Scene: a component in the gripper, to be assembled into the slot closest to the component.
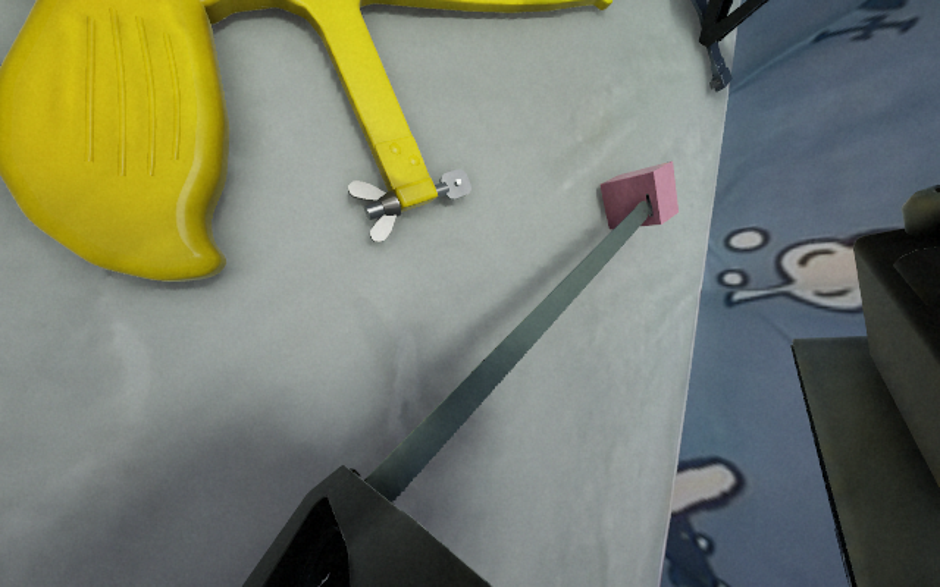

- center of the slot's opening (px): (649, 205)
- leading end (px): (647, 206)
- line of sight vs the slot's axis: 30.3 degrees
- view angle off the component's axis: 27.4 degrees
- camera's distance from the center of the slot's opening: 21.3 cm
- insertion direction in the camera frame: [0.78, -0.46, 0.42]
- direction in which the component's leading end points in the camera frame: [0.68, -0.55, 0.49]
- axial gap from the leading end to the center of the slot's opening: 2.7 mm
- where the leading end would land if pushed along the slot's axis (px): (649, 205)
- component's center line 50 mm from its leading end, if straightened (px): (598, 238)

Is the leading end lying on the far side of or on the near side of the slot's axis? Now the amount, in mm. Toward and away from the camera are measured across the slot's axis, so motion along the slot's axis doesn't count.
0.0 mm

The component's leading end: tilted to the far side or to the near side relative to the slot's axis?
far side
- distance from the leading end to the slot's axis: 0.1 mm
